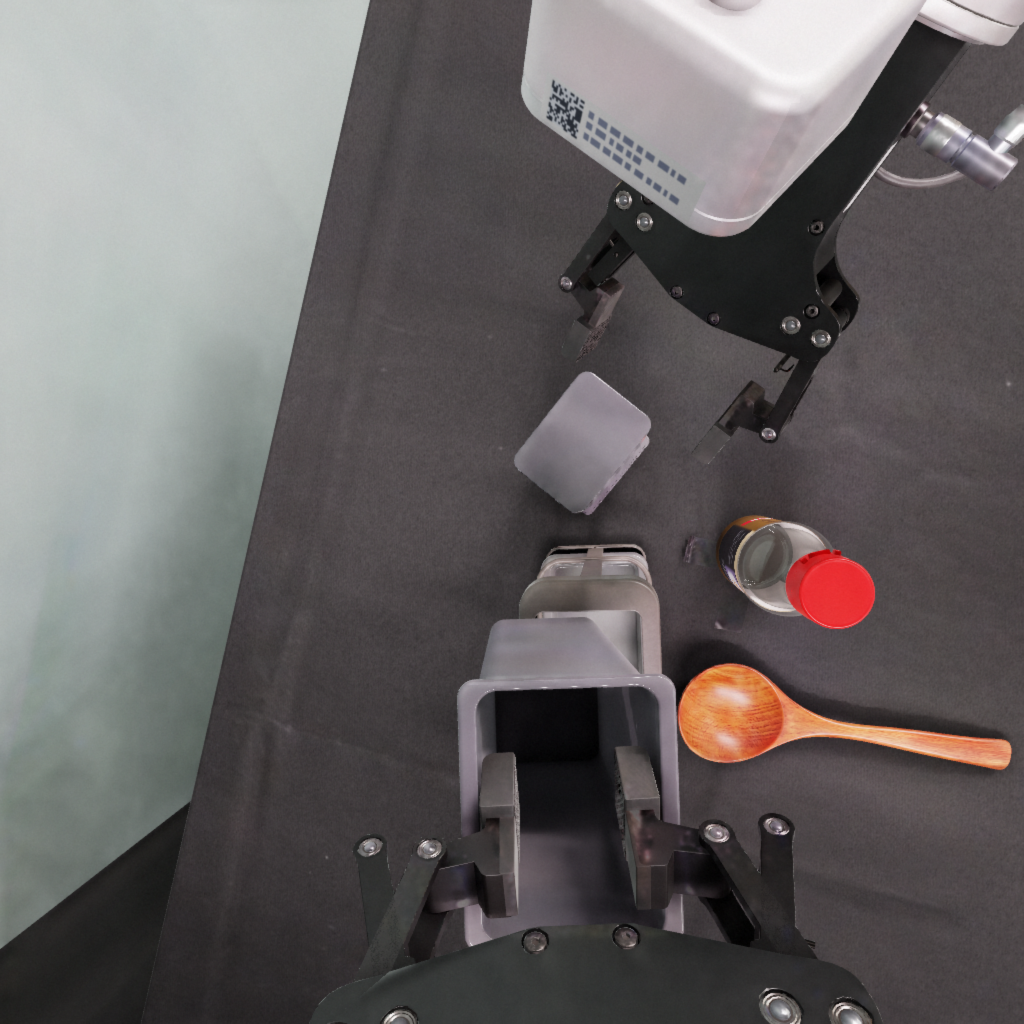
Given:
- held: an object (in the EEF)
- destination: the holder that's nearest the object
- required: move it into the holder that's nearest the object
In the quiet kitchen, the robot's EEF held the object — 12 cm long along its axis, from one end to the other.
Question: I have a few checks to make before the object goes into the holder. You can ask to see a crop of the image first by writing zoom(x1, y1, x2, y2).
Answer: zoom(350, 450, 740, 840)
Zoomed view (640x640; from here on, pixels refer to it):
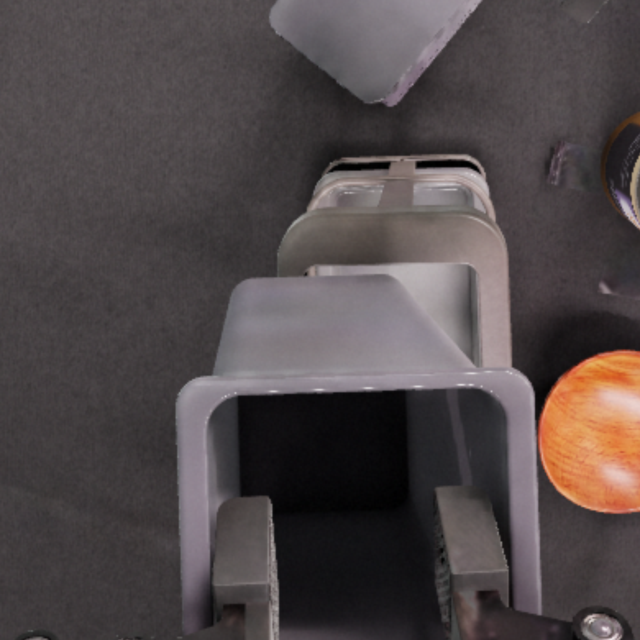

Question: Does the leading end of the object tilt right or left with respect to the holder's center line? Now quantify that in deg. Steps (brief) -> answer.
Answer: Leading end at (321, 394)
50 mm back along its center line: (333, 454)
If it were straight, that would be at (298, 466)
The difference has a component of 31.8 px right
At about 4.98 px/mm, that's 31.8 / 4.98 = 6.4 mm
Its rear end leans asin(6.4 / 50) = 7° that way, so its leading end points left
Answer: Left, 7°

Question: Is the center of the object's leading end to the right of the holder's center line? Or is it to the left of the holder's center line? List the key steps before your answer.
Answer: Leading end at (321, 394), holder at (393, 382)
Gap along the axis ≈ 20.1 mm
Pushed straight in, it lands at (328, 372)
Its miss has a component of 66.3 px left
Scale that way ≈ 3.87 px/mm
Offset = 66.3 / 3.87 = 17.1 mm
Answer: Left

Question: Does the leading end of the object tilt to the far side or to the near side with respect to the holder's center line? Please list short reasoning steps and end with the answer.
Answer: Leading end at (321, 394)
50 mm back along its center line: (333, 454)
If it were straight, that would be at (298, 466)
The difference has a component of 19.0 px to the near side
At about 4.84 px/mm, that's 19.0 / 4.84 = 3.9 mm
Its rear end leans asin(3.9 / 50) = 4° that way, so its leading end points to the far side
Answer: Far side
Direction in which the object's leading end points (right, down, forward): [0.00, 0.01, 1.00]
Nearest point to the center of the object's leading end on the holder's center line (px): (391, 405)
